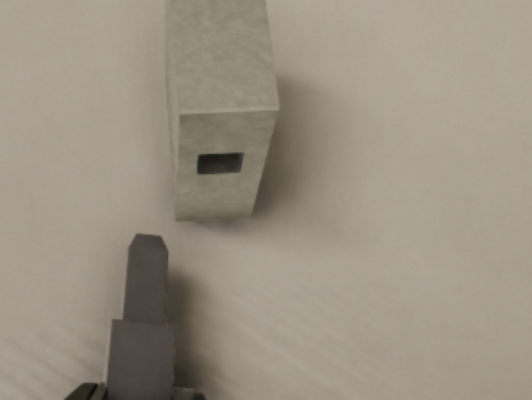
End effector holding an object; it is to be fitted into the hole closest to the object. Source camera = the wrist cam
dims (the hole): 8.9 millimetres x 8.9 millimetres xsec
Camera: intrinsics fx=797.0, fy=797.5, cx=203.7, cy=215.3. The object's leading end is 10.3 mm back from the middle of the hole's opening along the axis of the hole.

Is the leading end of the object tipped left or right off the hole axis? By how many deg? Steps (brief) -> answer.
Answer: Leading end at (147, 239)
20 mm back along its center line: (140, 332)
If it were straight, that would be at (152, 335)
The difference has a component of 11.1 px left
At about 5.19 px/mm, that's 11.1 / 5.19 = 2.1 mm
Its rear end leans asin(2.1 / 20) = 6° that way, so its leading end points right
Answer: right, 6 degrees
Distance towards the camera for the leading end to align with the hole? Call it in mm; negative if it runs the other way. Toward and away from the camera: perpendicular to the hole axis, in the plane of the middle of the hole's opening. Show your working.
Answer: Leading end at (147, 239), hole at (219, 163)
Gap along the axis ≈ 10.3 mm
Pushed straight in, it lands at (145, 193)
Its miss has a component of 24.0 px away from the camera
Scale that way ≈ 2.11 px/mm
Offset = 24.0 / 2.11 = 11.4 mm
Answer: +11.4
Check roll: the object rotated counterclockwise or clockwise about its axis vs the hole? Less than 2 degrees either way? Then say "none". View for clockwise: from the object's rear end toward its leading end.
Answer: clockwise
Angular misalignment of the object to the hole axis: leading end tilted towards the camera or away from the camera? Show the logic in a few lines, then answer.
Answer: Leading end at (147, 239)
20 mm back along its center line: (140, 332)
If it were straight, that would be at (152, 335)
The difference has a component of 2.8 px towards the camera
At about 1.33 px/mm, that's 2.8 / 1.33 = 2.1 mm
Its rear end leans asin(2.1 / 20) = 6° that way, so its leading end points away from the camera
Answer: away
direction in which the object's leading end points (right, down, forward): [0.03, -0.88, 0.48]
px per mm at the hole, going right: 5.1
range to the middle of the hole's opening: 15.7 cm
